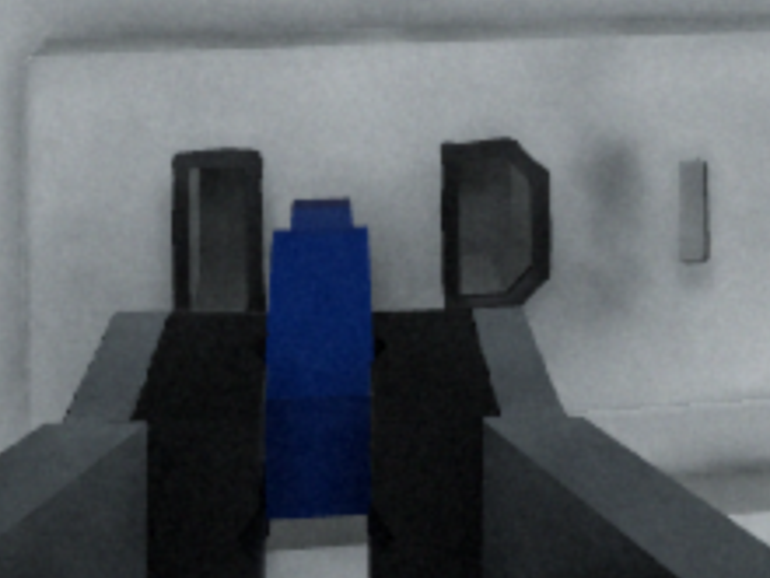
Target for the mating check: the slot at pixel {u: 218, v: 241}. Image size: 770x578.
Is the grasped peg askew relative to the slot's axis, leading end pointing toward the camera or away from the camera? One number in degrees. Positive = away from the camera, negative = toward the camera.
-1
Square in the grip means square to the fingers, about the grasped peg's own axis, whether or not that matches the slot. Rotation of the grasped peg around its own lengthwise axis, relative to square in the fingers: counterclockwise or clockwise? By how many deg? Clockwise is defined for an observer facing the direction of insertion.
2° counterclockwise
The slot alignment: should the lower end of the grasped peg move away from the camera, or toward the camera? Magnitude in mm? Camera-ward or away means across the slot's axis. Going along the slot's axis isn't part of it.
4.2 mm away
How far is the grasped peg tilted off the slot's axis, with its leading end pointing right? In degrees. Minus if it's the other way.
2
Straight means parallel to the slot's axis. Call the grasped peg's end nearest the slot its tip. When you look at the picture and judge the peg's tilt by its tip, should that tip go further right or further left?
The tip should go further left.
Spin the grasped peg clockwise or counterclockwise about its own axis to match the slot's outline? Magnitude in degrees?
0°
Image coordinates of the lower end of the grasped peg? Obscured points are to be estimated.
[323, 281]
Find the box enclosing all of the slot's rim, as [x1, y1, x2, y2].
[188, 165, 247, 318]
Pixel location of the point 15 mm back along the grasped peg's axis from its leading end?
[322, 367]
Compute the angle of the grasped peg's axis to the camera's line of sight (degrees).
28
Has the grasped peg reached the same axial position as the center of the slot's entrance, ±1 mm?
no
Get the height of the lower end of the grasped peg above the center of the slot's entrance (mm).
17.4
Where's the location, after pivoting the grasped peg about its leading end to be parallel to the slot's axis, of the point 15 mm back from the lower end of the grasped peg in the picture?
[328, 363]
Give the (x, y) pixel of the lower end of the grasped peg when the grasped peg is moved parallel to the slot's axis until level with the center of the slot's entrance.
[319, 213]
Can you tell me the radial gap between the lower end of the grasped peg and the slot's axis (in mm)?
13.6
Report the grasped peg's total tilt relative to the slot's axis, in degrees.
2
